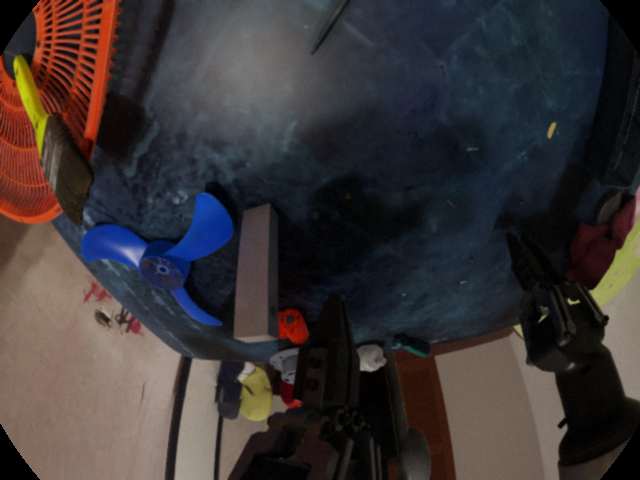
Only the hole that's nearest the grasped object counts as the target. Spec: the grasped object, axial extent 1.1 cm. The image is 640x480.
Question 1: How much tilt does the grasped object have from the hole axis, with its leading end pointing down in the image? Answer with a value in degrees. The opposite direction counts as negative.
5
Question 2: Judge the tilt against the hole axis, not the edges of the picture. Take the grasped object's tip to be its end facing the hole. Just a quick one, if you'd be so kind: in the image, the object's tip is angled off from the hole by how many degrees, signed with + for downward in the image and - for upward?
+5°
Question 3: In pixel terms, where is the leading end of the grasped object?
(326, 302)
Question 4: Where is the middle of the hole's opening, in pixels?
(272, 311)
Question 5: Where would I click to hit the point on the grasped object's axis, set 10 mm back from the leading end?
(343, 297)
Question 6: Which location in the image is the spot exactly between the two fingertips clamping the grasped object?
(336, 292)
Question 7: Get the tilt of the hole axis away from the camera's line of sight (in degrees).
65
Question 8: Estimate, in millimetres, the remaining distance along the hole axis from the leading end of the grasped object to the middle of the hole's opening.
34.3 mm
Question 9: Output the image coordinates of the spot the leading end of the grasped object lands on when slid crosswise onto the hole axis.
(327, 302)
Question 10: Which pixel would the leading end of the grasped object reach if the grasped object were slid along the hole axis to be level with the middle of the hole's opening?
(271, 311)
